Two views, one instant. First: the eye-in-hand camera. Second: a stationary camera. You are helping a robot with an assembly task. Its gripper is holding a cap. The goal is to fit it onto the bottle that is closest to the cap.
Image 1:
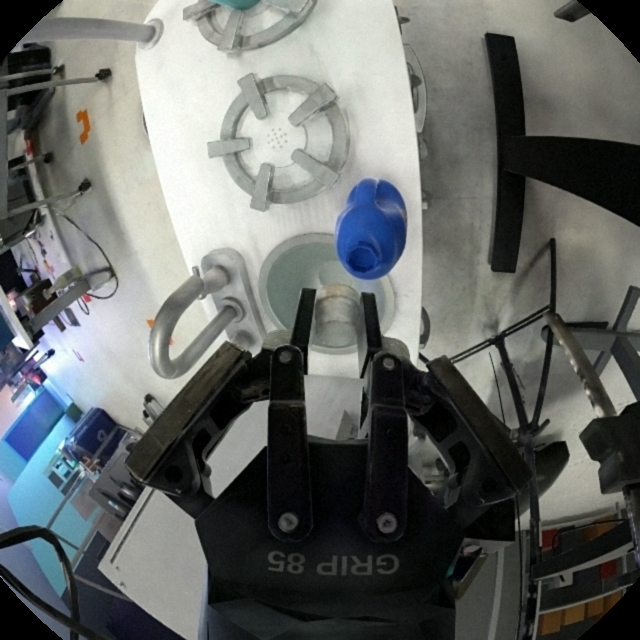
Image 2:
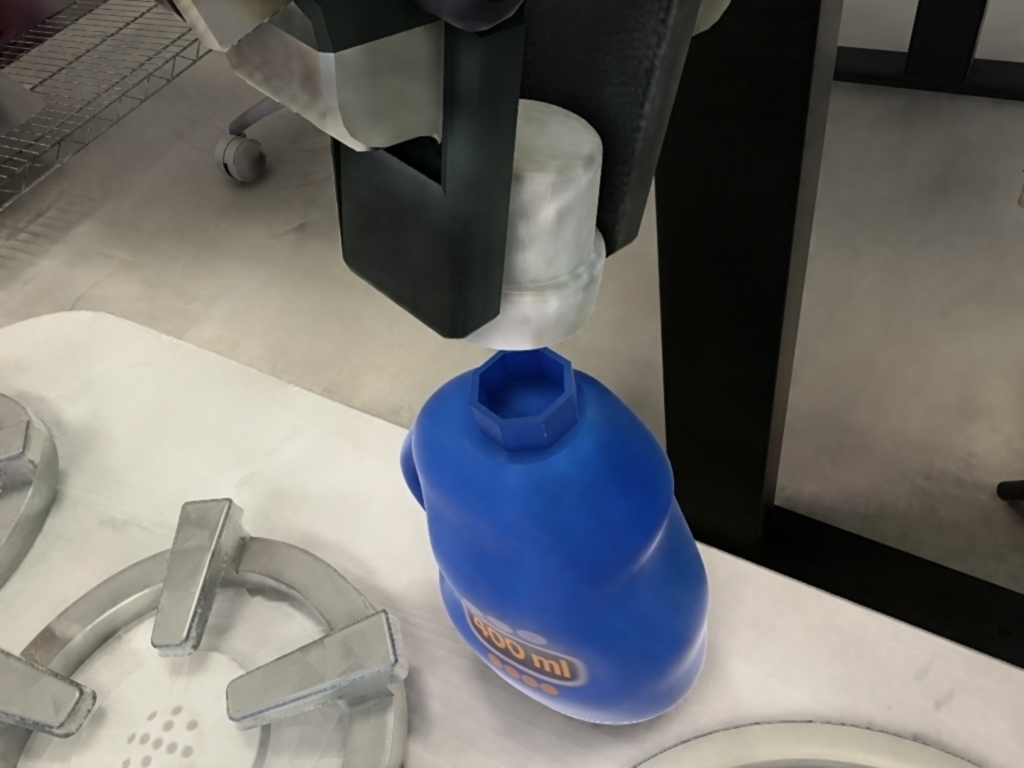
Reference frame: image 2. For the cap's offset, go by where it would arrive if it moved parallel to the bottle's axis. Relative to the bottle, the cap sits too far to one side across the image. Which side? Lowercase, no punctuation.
right
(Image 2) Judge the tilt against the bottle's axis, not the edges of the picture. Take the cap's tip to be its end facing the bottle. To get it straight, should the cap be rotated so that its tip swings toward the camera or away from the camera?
Away from the camera
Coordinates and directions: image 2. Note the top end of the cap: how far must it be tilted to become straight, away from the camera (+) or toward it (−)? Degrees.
-2°
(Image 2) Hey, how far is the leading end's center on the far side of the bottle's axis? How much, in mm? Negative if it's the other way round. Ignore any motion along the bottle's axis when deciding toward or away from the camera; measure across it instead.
-12
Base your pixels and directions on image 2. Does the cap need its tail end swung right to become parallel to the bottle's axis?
no
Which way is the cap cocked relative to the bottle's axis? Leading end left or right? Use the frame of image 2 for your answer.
left
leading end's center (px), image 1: (336, 301)
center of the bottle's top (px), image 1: (361, 260)
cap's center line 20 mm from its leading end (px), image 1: (336, 328)
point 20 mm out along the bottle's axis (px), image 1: (355, 275)
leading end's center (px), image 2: (506, 291)
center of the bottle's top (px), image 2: (521, 382)
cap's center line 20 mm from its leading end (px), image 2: (518, 160)
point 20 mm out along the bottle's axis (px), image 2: (500, 302)
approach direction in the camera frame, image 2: [0.17, 0.64, 0.75]
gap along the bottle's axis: 33 mm
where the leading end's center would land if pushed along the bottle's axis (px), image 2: (540, 433)
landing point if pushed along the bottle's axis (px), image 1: (349, 273)
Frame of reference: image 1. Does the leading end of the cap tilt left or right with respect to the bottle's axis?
left
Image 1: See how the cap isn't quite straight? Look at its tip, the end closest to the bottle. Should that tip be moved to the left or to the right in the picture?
Right
